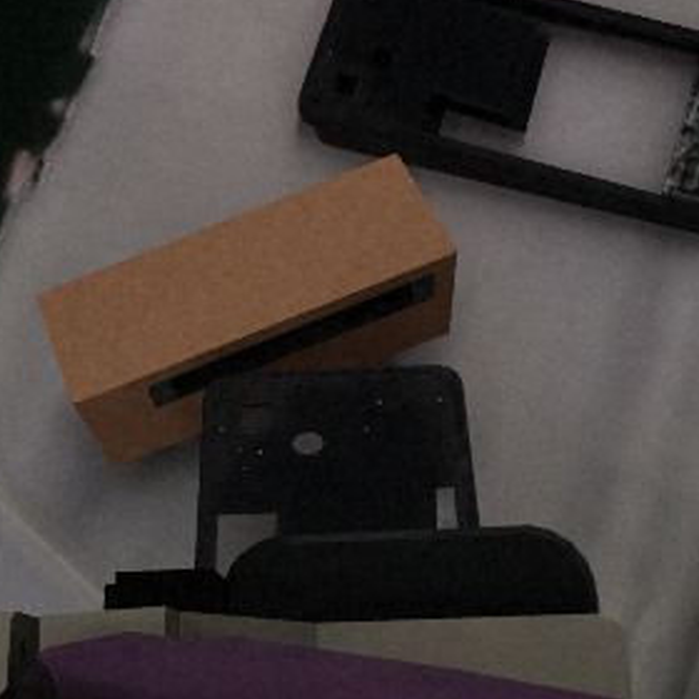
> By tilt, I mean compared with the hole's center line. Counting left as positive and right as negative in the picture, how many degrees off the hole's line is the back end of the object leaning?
19.6°
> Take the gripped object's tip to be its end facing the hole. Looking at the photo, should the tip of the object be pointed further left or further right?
It should be pointed further left.
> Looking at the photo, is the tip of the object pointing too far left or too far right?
It's pointing too far right.
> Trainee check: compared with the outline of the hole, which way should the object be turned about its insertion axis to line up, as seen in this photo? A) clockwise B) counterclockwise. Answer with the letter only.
B
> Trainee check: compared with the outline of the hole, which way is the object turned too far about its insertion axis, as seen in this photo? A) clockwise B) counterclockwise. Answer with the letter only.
A
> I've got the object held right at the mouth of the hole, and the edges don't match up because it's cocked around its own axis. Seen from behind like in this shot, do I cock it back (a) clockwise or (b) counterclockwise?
b
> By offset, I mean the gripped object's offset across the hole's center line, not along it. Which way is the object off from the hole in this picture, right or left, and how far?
Right, 5.5 mm
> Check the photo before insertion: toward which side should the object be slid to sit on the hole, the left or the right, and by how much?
The left, 5.5 mm
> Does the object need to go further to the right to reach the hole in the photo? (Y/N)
N
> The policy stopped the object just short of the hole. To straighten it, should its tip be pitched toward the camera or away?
Its tip should be pitched toward the camera.
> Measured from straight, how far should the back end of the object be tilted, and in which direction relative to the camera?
8.3°, away from the camera
